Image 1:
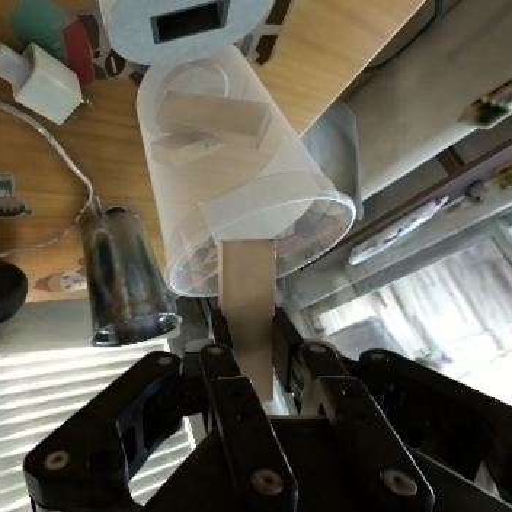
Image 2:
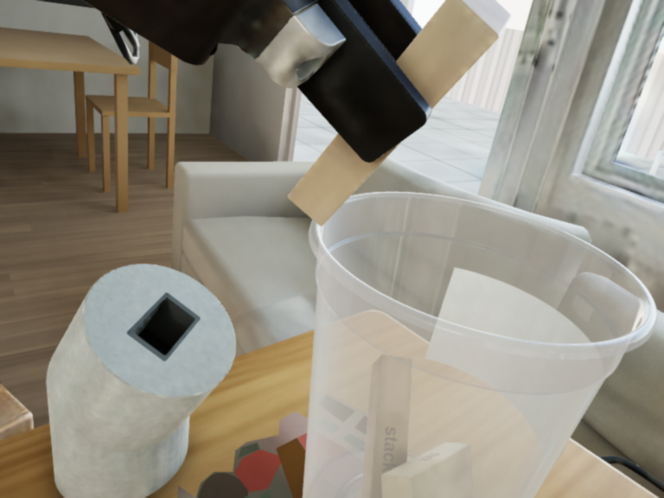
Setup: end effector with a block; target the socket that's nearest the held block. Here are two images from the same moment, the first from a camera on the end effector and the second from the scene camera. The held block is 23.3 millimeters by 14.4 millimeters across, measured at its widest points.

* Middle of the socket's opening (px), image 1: (189, 22)
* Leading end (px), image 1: (245, 239)
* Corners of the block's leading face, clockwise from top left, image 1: (217, 240), (267, 238), (276, 239), (221, 241)
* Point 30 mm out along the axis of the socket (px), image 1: (205, 107)
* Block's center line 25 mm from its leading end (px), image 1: (245, 294)
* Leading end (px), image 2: (318, 195)
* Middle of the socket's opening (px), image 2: (165, 325)
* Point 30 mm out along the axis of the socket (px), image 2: (199, 279)
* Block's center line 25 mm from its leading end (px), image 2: (362, 145)
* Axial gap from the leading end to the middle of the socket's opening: 84 mm
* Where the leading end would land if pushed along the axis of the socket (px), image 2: (205, 334)
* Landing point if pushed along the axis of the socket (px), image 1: (209, 38)
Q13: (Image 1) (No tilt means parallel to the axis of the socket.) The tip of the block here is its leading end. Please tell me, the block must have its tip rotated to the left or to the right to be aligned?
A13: To the left.
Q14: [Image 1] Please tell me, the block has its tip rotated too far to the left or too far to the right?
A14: Too far to the right.
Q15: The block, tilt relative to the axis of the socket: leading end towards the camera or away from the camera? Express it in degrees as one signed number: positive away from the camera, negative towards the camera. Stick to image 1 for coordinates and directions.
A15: 0.0
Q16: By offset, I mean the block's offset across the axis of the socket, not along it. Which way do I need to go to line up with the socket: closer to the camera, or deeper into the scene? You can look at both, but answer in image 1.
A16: Closer to the camera.
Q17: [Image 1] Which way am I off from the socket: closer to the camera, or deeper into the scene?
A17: Deeper into the scene.
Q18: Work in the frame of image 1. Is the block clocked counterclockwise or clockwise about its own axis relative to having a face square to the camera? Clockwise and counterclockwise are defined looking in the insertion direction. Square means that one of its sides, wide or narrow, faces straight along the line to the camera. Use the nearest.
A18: Clockwise
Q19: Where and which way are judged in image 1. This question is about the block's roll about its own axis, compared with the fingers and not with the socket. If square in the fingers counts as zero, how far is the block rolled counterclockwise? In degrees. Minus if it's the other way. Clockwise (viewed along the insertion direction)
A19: -1.9
